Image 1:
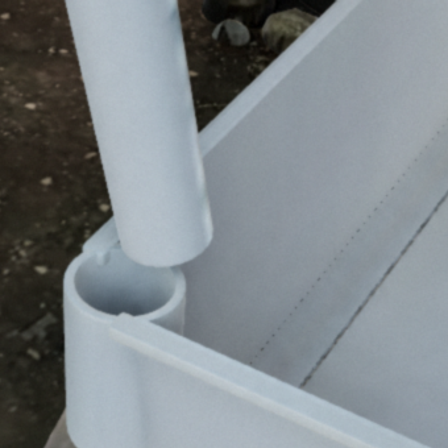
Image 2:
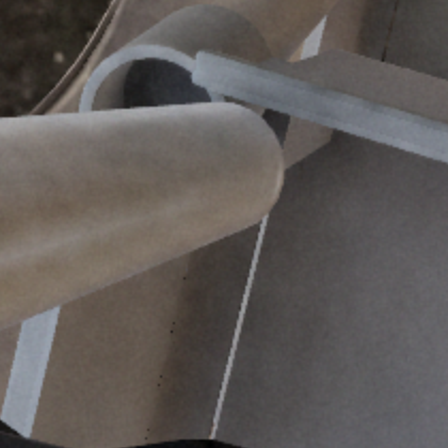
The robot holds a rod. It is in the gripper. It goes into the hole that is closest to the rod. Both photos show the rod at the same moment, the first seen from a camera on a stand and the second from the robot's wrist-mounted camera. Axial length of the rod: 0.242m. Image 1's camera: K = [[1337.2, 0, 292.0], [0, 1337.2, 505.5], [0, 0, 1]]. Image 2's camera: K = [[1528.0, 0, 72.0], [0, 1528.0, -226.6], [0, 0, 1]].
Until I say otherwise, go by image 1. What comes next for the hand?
Tilt the rod's tail end 11° to the right, pivoting on its leading end. Shift the rod 6.0 mm to the left and 7.4 mm nearer to the camera. Then push it straight in.
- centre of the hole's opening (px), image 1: (125, 281)
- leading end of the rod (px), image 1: (166, 237)
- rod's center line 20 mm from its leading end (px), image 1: (145, 125)
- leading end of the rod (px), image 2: (223, 166)
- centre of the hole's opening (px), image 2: (153, 123)
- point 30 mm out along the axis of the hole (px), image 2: (79, 191)
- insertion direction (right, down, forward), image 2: [0.29, -0.01, 0.96]
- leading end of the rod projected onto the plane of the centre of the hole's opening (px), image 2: (228, 160)
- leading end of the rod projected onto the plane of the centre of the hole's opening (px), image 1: (166, 251)

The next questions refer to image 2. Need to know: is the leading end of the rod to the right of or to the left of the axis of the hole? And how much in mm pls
8.8 mm right

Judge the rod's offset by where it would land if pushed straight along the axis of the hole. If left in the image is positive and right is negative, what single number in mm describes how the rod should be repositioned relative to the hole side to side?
+8.8 mm

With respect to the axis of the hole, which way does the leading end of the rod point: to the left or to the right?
right

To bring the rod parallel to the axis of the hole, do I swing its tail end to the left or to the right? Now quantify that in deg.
3° right
